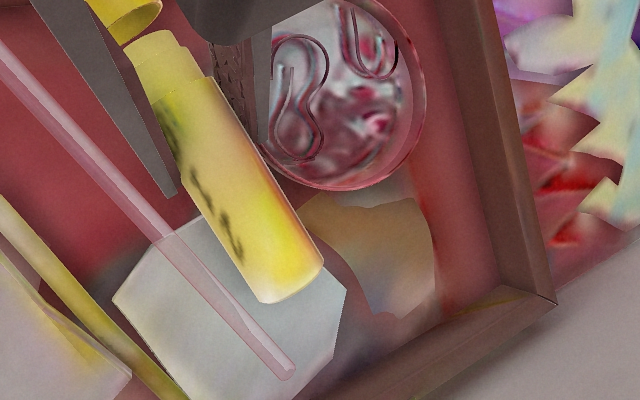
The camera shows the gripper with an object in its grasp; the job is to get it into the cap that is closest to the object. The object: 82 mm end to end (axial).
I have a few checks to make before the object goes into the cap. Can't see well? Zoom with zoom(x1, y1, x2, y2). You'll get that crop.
zoom(0, 0, 390, 390)
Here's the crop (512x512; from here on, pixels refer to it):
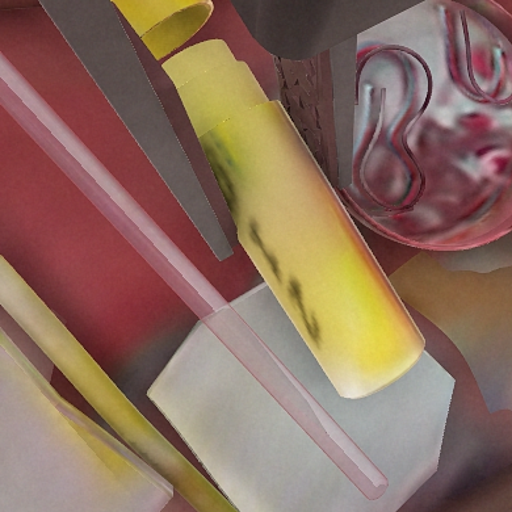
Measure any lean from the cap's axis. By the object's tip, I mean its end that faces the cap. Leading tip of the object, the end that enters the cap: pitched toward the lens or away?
Away
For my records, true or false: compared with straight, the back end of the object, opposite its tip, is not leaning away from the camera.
True
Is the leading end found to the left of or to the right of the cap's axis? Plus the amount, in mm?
0.6 mm right
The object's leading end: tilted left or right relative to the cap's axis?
Right
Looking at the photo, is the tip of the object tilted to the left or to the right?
To the right.
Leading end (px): [189, 61]
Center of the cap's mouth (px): [166, 36]
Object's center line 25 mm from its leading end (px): [253, 162]
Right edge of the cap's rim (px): [207, 7]
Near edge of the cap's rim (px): [156, 24]
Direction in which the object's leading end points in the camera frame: [-0.50, -0.85, -0.18]
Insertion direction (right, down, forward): [-0.58, -0.77, -0.25]
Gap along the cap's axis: 6.5 mm
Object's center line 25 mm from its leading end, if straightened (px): [265, 155]
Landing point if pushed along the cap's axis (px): [169, 35]
